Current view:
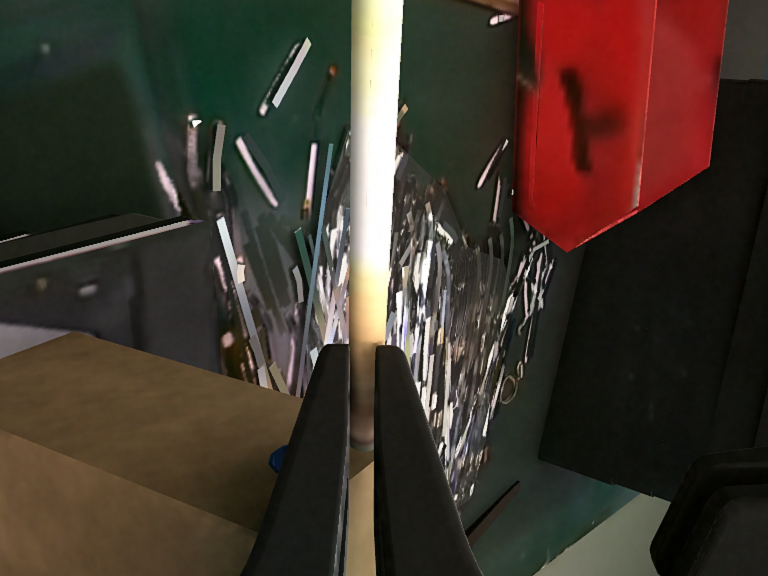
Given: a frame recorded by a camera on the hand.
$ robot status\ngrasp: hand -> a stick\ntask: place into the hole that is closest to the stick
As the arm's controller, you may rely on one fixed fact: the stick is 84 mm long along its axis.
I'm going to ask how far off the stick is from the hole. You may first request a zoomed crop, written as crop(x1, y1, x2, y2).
crop(180, 230, 490, 540)
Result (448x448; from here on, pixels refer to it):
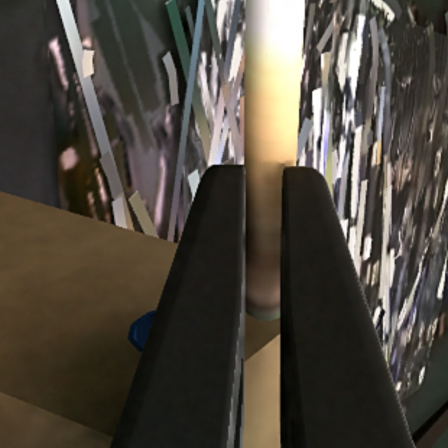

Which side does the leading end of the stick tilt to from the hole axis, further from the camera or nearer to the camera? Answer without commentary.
further

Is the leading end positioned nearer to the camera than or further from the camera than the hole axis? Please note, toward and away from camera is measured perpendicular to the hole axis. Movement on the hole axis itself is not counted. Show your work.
Leading end at [265, 301], hole at [183, 331]
Gap along the axis ≈ 3.9 mm
Pushed straight in, it lands at [265, 335]
Its miss has a component of 5.1 px nearer to the camera
Scale that way ≈ 4.98 px/mm
Offset = 5.1 / 4.98 = 1.0 mm
Answer: nearer
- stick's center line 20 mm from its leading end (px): [269, 165]
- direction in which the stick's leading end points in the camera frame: [-0.03, 0.72, 0.69]
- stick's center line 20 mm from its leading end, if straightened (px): [267, 113]
